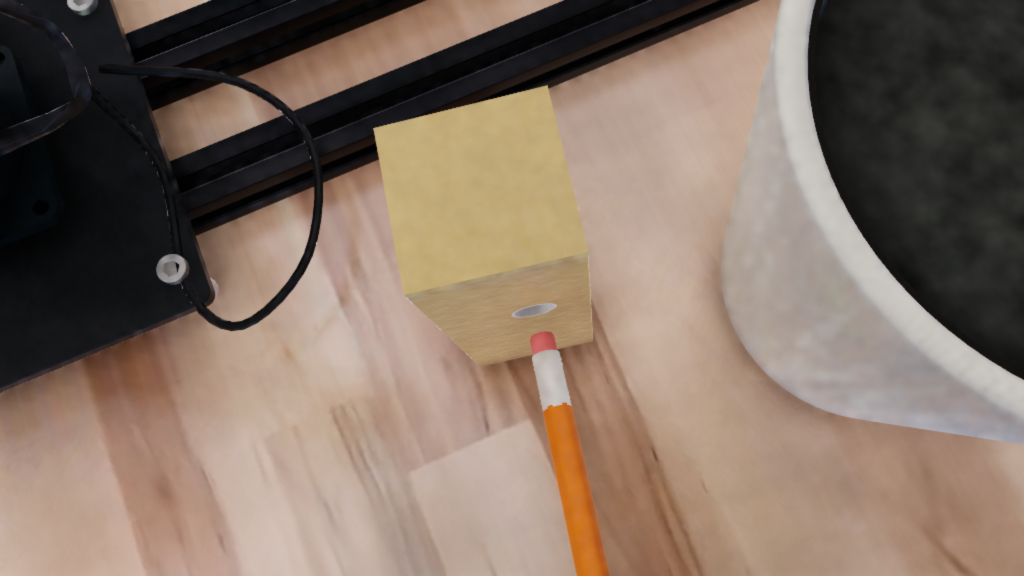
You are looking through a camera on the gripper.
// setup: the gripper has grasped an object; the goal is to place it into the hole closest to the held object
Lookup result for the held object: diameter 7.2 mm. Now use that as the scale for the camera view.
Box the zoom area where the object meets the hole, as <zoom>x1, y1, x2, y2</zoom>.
<zoom>430, 280, 610, 460</zoom>
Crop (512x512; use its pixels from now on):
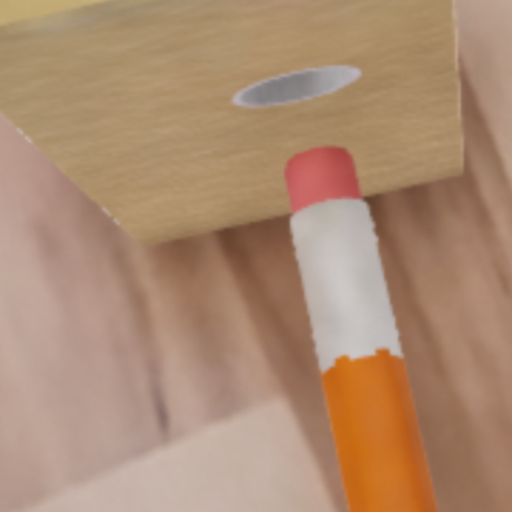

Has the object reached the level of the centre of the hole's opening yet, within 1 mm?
no
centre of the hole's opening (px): (296, 86)
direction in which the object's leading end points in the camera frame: [-0.18, -0.89, 0.41]
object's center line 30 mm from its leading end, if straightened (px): (393, 497)

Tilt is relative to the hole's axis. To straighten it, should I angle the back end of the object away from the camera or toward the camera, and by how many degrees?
Away from the camera, 10 degrees

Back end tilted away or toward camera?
toward
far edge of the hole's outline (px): (299, 99)

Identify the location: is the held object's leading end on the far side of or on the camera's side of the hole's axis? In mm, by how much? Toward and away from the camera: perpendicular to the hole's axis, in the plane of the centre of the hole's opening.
0 mm
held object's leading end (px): (316, 155)

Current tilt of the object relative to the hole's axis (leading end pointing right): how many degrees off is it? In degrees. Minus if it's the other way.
0
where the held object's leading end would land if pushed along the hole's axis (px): (300, 85)
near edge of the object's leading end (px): (313, 143)
